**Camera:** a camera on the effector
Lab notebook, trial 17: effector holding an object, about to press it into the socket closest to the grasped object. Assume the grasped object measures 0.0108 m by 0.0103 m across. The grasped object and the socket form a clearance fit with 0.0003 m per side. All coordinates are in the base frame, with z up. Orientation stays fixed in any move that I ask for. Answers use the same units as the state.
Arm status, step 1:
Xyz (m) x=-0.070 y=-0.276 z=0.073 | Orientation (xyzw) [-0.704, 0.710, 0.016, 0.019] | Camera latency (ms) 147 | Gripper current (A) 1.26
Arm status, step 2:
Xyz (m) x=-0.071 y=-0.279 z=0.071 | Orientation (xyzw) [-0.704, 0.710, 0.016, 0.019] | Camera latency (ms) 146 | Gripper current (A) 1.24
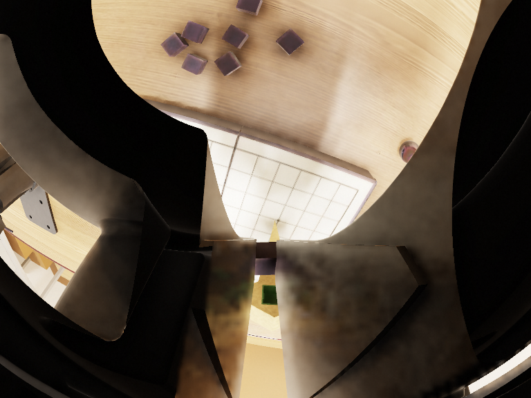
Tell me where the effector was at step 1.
x=-0.070 y=-0.276 z=0.073

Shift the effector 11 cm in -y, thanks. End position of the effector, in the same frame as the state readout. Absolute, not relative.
x=-0.071 y=-0.389 z=0.071
